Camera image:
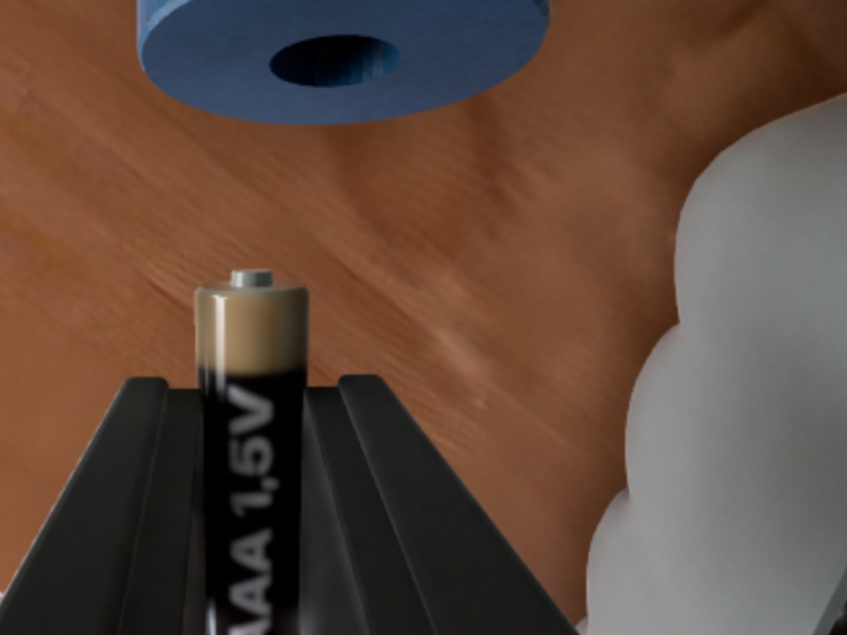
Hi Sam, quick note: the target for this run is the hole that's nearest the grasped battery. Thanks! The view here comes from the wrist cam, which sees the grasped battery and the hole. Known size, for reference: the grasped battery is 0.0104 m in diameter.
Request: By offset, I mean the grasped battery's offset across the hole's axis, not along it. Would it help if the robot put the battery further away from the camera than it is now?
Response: Yes
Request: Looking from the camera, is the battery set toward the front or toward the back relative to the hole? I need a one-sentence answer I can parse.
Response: It is set toward the front.
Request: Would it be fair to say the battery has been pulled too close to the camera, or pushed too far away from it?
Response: pulled
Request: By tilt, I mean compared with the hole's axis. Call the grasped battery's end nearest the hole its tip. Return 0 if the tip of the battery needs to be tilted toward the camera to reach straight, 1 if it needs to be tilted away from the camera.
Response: 1
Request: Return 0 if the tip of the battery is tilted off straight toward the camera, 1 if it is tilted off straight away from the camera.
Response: 0
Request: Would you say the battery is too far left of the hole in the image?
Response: Yes
